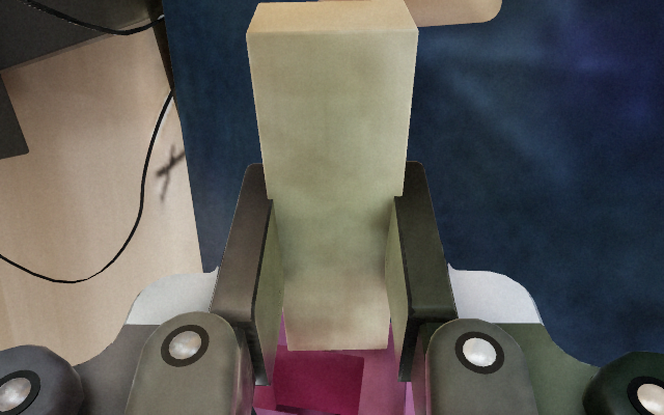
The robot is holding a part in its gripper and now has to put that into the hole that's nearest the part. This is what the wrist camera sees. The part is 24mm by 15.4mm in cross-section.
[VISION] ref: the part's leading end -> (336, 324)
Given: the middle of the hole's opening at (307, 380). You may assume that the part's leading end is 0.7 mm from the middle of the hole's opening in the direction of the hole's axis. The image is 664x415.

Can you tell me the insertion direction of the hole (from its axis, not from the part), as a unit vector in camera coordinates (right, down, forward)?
[0.00, 0.75, 0.66]
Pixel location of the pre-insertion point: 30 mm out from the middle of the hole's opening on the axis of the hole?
(301, 301)
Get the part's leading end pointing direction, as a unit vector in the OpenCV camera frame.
[0.02, 0.78, 0.63]
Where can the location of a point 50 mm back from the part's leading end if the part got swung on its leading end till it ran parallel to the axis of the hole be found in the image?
(338, 165)
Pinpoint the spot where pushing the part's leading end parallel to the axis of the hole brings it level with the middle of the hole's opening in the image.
(336, 325)
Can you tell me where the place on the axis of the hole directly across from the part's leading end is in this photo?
(307, 379)
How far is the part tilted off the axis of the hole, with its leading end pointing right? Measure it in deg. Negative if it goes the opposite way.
1
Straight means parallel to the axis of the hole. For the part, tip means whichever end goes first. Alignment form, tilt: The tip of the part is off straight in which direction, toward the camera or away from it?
The tip is off straight by 3° toward the camera.
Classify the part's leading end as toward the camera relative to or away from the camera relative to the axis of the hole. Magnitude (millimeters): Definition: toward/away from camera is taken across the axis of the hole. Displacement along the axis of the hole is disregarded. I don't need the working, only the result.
Away, 15 mm
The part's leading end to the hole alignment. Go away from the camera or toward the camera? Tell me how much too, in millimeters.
Toward, 15 mm
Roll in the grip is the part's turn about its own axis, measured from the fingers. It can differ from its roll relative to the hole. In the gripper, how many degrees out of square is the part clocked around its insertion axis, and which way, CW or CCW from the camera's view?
2° CCW
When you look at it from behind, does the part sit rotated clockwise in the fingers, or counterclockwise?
counterclockwise
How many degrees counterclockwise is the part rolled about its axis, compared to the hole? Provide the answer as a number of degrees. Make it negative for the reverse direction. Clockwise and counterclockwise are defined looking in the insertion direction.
10
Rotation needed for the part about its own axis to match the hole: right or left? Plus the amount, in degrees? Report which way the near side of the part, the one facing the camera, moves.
Left, 10°
